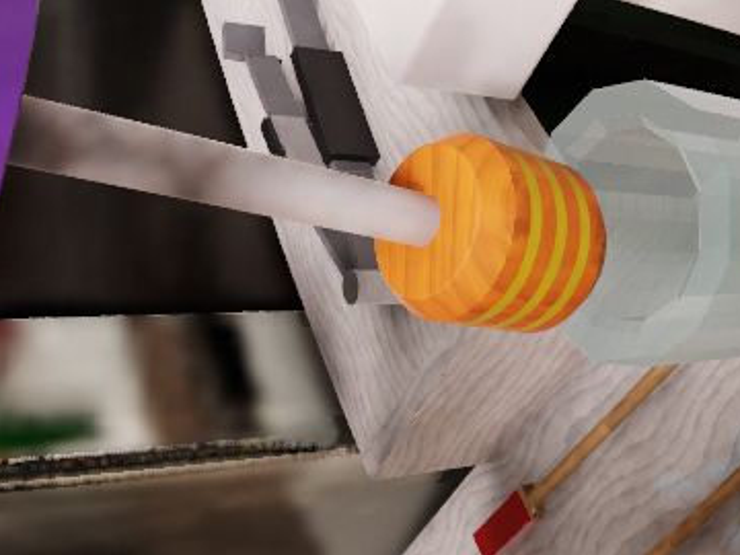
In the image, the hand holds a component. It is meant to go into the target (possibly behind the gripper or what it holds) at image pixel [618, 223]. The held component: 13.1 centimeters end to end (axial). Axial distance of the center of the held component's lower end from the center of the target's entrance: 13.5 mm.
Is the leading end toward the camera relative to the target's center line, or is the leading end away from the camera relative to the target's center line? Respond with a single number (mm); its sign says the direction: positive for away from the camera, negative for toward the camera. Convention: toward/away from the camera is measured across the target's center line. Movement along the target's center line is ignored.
0.4

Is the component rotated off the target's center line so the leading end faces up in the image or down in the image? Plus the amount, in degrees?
down, 8°

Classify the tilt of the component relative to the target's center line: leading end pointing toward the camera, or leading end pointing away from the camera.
away

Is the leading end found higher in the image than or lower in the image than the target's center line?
lower

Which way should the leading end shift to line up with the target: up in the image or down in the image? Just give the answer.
up
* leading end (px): [552, 250]
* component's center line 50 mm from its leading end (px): [268, 185]
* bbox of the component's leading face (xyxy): [498, 177, 611, 325]
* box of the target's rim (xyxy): [549, 117, 698, 328]
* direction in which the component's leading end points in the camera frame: [0.65, 0.12, 0.75]
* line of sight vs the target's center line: 45°
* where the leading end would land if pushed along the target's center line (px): [615, 251]
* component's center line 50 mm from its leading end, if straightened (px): [238, 247]
